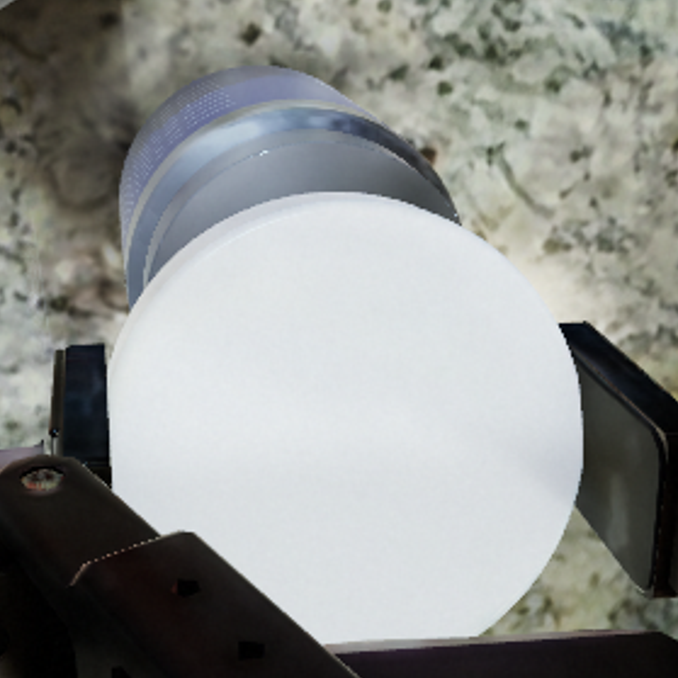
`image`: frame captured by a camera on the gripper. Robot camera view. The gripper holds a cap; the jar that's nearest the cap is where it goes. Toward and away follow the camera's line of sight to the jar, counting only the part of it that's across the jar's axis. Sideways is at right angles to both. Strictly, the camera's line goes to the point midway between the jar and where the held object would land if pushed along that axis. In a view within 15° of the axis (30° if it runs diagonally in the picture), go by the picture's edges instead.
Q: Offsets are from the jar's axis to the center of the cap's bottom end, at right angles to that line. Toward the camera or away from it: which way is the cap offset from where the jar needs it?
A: Away
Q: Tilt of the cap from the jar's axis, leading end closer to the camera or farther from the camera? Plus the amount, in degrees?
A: farther, 10°
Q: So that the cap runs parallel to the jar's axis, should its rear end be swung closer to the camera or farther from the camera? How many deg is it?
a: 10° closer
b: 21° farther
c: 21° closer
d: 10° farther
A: d
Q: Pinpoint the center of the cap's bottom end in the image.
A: (329, 420)
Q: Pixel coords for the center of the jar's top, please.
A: (311, 304)
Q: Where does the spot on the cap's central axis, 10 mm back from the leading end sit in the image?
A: (343, 440)
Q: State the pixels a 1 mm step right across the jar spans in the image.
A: 5.8
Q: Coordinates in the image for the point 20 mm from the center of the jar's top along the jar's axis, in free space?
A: (337, 347)
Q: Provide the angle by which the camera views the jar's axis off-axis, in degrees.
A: 23°
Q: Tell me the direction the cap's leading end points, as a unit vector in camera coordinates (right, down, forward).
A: [-0.01, -0.05, 1.00]
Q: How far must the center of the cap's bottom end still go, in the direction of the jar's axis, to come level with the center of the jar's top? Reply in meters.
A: 0.0358 m
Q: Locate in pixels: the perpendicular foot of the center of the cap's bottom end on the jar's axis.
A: (361, 389)
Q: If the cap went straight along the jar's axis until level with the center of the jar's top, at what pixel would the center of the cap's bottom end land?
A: (285, 329)
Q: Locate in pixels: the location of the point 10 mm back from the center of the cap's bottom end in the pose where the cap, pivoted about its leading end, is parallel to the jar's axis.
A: (345, 453)
